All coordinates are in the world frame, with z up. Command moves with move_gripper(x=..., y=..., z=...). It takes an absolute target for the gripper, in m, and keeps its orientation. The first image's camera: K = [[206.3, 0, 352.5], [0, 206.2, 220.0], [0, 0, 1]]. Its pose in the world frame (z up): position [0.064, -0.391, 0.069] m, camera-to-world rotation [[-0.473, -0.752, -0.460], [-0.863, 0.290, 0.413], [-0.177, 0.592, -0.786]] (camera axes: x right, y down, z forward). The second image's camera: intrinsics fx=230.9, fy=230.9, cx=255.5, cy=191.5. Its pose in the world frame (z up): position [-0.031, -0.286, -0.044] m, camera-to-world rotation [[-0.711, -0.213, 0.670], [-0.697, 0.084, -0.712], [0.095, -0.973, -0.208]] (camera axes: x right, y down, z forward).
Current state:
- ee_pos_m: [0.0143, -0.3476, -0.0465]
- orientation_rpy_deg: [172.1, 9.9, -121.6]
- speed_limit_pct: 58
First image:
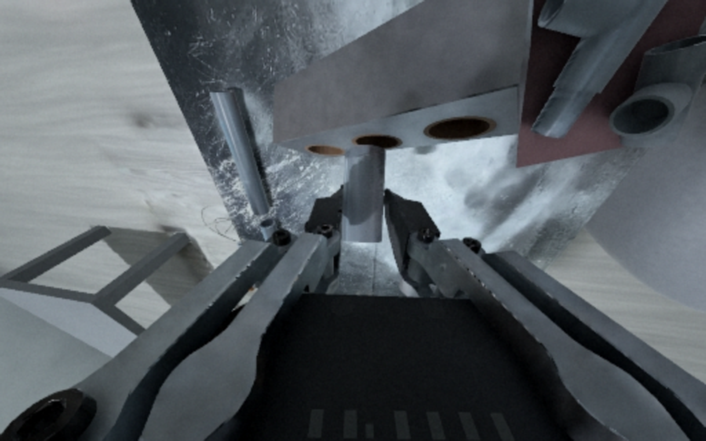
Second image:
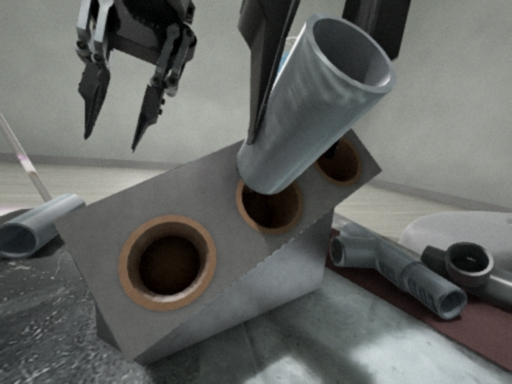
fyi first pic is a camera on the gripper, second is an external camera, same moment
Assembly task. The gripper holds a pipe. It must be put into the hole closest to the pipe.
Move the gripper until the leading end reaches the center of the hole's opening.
move_gripper(x=0.0134, y=-0.3535, z=-0.0602)
